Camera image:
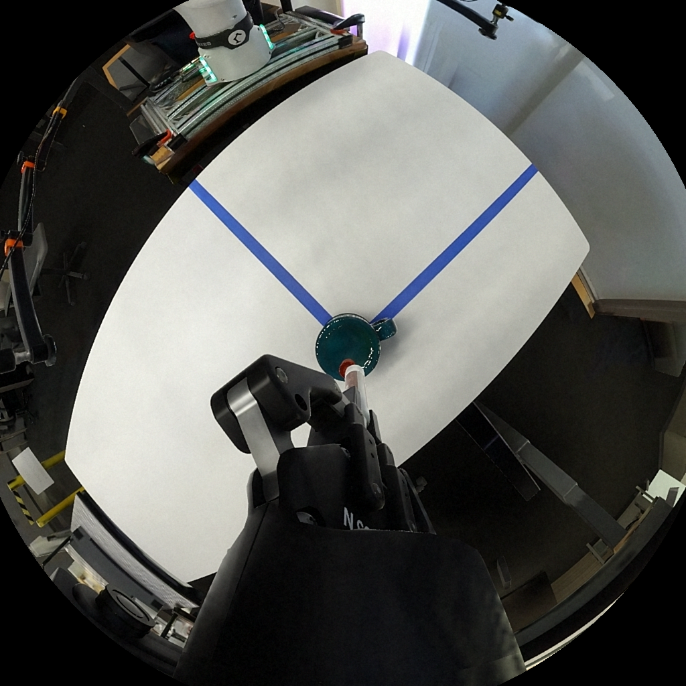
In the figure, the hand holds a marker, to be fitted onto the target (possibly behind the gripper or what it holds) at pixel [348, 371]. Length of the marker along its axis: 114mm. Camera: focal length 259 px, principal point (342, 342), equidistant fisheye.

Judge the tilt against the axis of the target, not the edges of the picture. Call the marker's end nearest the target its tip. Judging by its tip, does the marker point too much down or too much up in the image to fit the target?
up
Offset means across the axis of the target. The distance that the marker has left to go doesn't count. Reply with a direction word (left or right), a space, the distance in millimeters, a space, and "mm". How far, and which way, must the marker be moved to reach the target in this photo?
left 6 mm
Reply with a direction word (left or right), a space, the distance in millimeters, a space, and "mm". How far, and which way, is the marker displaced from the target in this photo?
right 6 mm
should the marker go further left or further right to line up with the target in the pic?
further left
